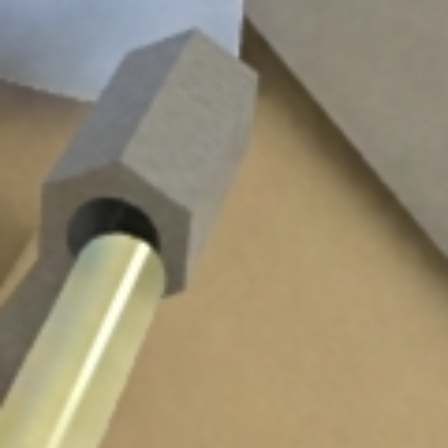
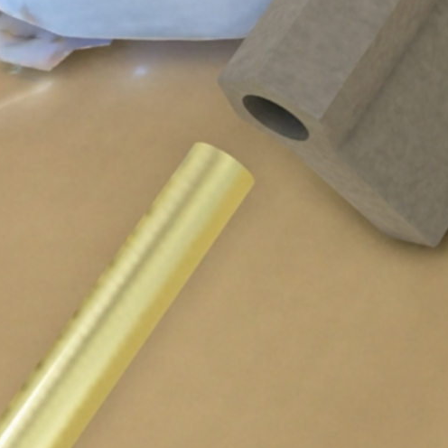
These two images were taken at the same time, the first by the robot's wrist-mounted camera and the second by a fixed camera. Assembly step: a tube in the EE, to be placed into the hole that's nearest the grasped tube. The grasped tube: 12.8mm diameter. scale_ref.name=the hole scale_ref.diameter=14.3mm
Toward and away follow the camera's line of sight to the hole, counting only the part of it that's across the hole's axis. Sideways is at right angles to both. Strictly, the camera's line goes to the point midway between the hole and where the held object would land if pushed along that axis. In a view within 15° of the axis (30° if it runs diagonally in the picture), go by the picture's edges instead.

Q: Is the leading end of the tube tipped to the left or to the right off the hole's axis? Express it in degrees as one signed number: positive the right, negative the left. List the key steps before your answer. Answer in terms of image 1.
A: Leading end at (120, 275)
30 mm back along its center line: (69, 386)
If it were straight, that would be at (63, 387)
The difference has a component of 4.5 px to the right
At about 7.88 px/mm, that's 4.5 / 7.88 = 0.6 mm
Its rear end leans asin(0.6 / 30) = 1° that way, so its leading end points to the left
Final answer: -1

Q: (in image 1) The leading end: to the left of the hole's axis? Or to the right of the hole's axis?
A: right

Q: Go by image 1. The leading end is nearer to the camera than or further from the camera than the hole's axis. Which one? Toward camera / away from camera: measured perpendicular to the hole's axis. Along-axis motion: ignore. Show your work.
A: Image 1: leading end at (120, 275), hole at (112, 240)
Image 2: leading end at (224, 164), hole at (275, 118)
Let g be the gap along the axis, d the offset away from image 1's camera, and s the offset to the right in image 1
s ≈ 3.4 mm
In image 1 it looks 3.7 mm out along the axis: 0.52 g + 0.85 d - 0.01 s = 3.7
In image 2 it looks 11.8 mm out along the axis: 0.94 g + 0.11 d - 0.31 s = 11.8
Solving: g = 14.2 mm, d = -4.3 mm
Final answer: nearer

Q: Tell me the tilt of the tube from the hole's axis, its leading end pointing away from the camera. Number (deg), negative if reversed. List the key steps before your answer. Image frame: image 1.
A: If it were straight, the tube would be seen about 32° from end-on
It's seen about 31° from end-on
Its rear end leans 32 - 31 = 1° nearer to the camera, so its leading end points further from the camera
Final answer: 1
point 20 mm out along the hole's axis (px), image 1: (77, 306)
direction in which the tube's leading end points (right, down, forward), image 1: [0.22, -0.49, 0.85]
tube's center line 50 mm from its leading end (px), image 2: (62, 393)
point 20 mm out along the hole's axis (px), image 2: (217, 203)
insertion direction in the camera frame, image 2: [0.58, -0.80, 0.15]
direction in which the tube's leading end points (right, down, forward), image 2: [0.59, -0.79, 0.17]
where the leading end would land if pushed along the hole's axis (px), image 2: (266, 102)
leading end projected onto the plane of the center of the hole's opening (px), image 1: (144, 229)
